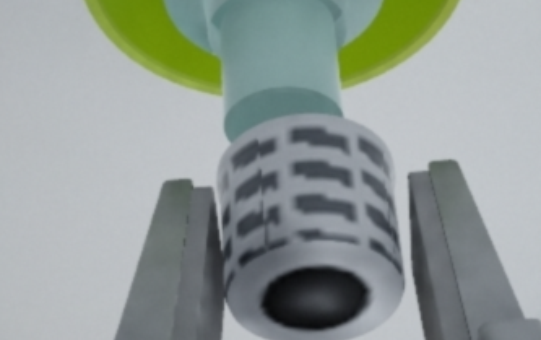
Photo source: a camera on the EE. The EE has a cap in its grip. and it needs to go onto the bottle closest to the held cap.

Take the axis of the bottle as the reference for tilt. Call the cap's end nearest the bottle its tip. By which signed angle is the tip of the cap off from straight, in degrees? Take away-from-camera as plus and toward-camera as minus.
+7°
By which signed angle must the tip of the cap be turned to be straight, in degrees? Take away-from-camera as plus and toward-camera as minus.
-7°
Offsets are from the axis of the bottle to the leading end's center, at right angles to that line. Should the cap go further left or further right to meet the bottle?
left
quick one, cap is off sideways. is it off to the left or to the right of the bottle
to the right
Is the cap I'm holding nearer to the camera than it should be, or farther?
It's nearer than it should be.
